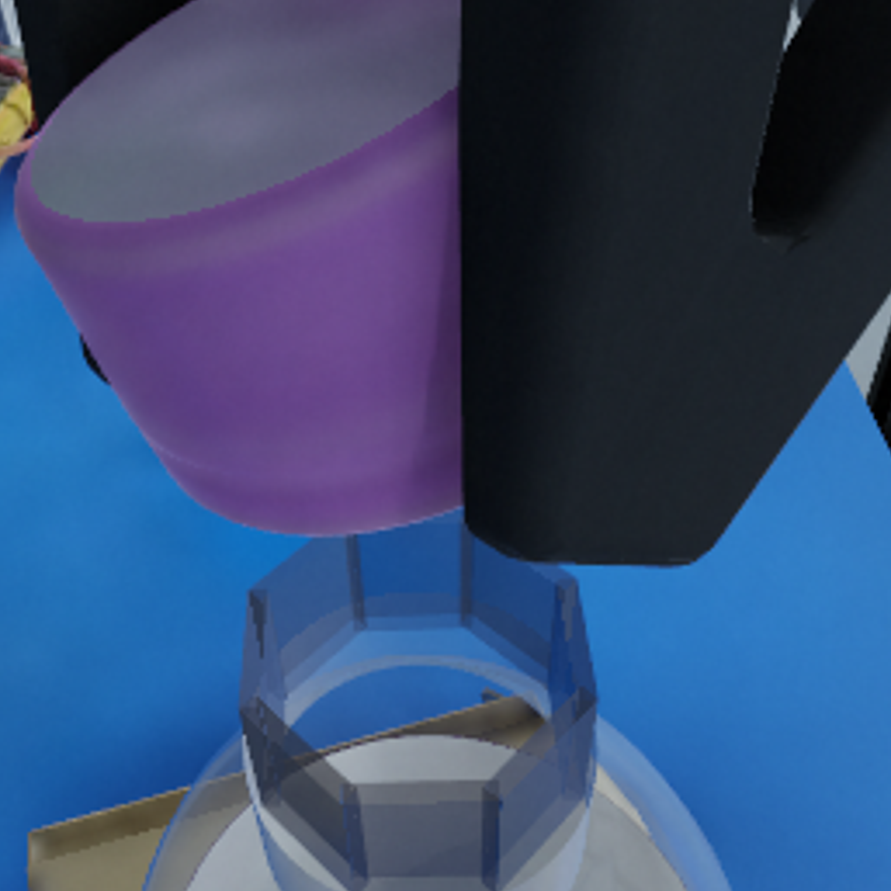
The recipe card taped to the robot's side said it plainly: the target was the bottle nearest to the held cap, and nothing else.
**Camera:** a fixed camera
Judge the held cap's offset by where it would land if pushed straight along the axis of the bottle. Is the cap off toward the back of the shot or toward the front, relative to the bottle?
Toward the back

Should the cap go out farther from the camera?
No

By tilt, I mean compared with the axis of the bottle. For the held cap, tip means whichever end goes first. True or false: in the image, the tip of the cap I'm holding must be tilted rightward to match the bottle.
False

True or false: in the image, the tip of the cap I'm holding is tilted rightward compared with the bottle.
True

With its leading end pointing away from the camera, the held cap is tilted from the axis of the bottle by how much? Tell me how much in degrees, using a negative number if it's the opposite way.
-3

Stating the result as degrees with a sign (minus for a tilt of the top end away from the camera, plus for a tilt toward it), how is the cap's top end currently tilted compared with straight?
-3°
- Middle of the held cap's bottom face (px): [406, 325]
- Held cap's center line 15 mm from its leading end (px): [296, 86]
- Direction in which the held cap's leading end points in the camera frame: [0.39, 0.71, 0.58]
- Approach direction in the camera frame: [0.08, 0.73, 0.68]
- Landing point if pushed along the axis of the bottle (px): [417, 600]
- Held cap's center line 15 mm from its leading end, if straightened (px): [396, 73]
